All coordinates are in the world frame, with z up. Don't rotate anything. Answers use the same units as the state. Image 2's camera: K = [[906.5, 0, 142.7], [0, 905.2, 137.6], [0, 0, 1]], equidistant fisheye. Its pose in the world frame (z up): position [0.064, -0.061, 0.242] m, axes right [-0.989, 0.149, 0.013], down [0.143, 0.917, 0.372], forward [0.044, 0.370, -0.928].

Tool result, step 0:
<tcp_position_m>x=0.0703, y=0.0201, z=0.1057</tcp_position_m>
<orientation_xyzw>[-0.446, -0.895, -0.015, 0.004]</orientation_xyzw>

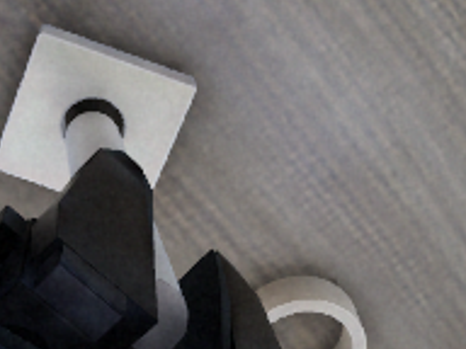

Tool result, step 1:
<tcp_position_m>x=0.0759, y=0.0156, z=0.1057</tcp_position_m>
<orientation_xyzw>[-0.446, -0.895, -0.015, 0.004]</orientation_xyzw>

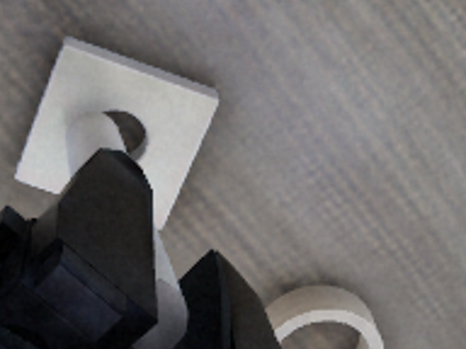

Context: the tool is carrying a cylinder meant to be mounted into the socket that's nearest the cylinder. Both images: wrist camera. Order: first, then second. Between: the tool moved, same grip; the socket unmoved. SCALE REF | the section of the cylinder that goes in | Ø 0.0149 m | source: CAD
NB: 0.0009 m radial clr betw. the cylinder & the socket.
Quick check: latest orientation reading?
[-0.446, -0.895, -0.015, 0.004]
